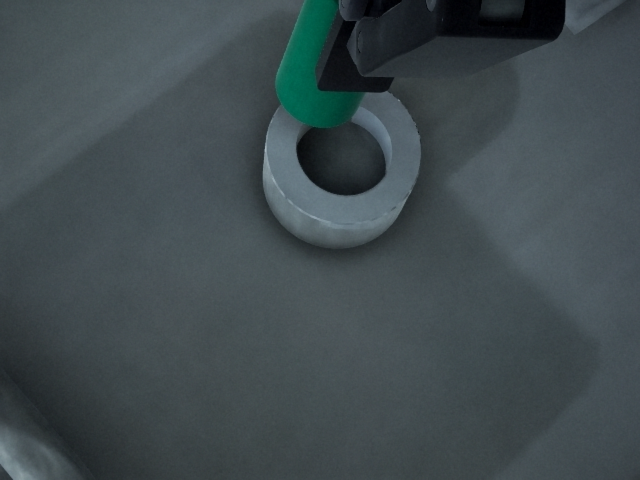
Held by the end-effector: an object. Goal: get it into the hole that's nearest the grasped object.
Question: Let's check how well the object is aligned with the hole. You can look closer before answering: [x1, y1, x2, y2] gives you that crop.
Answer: [140, 0, 440, 300]
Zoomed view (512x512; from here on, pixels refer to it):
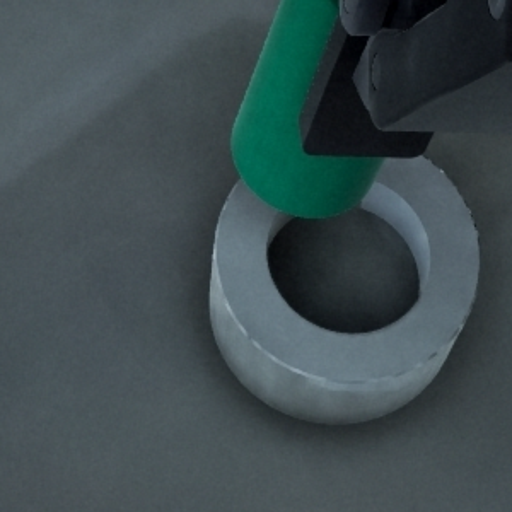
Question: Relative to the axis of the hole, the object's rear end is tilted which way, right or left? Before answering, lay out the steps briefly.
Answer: Leading end at (303, 153)
10 mm back along its center line: (315, 124)
If it were straight, that would be at (308, 132)
The difference has a component of 5.8 px right
At about 5.4 px/mm, that's 5.8 / 5.4 = 1.1 mm
Its rear end leans asin(1.1 / 10) = 6° that way, so its leading end points left
=> right
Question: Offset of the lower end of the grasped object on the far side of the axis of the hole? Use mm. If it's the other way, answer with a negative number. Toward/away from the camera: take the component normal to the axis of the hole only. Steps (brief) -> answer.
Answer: Leading end at (303, 153), hole at (348, 253)
Gap along the axis ≈ 21.3 mm
Pushed straight in, it lands at (295, 194)
Its miss has a component of 44.6 px to the far side
Scale that way ≈ 4.67 px/mm
Offset = 44.6 / 4.67 = 9.6 mm
=> +9.6
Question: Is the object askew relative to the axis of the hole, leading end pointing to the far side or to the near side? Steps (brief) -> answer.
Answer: If it were straight, the object would be seen about 23° from end-on
It's seen about 35° from end-on
Its rear end leans 35 - 23 = 12° to the far side, so its leading end points to the near side
=> near side
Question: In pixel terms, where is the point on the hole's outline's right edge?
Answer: (430, 273)
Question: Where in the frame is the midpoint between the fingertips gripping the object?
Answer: (345, 60)
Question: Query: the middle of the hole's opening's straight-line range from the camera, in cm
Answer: 37.6 cm
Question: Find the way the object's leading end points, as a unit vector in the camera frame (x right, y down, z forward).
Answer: [-0.22, 0.41, 0.88]
